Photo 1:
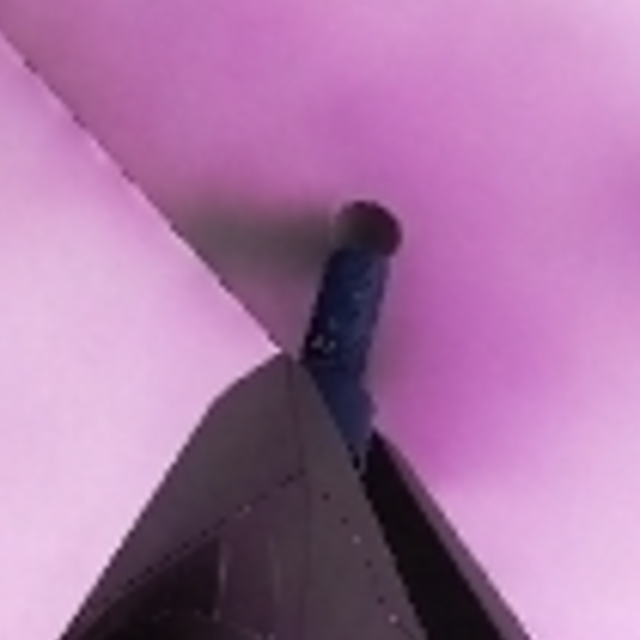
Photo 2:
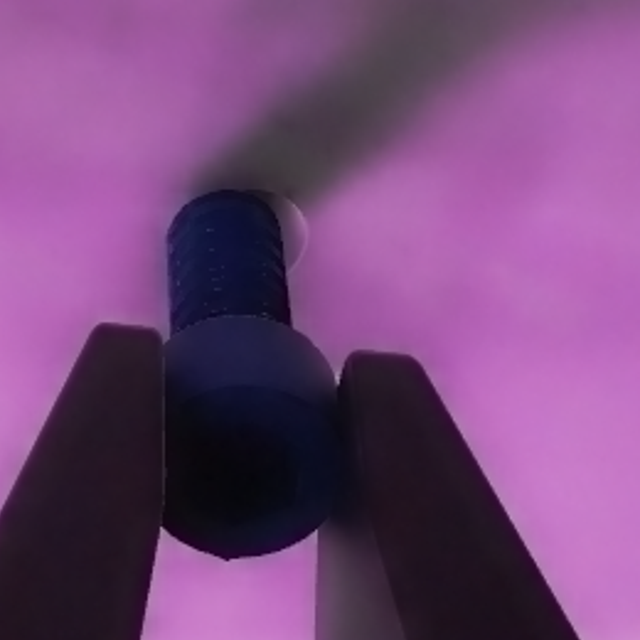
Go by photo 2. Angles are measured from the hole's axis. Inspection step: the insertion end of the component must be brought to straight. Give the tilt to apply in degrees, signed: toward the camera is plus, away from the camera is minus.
11°

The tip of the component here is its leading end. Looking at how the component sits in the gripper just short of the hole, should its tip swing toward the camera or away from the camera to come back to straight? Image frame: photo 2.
Its tip should swing 11° toward the camera.

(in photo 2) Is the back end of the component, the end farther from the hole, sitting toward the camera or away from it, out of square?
Toward the camera

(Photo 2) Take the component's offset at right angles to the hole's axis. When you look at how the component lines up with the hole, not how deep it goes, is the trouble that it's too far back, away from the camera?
No

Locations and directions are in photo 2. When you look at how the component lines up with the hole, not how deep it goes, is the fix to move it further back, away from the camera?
Yes

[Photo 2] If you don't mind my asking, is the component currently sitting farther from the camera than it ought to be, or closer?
closer

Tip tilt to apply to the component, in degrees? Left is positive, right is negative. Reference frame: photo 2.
+7°

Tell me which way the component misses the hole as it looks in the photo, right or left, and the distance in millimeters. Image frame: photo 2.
Left, 1.2 millimeters
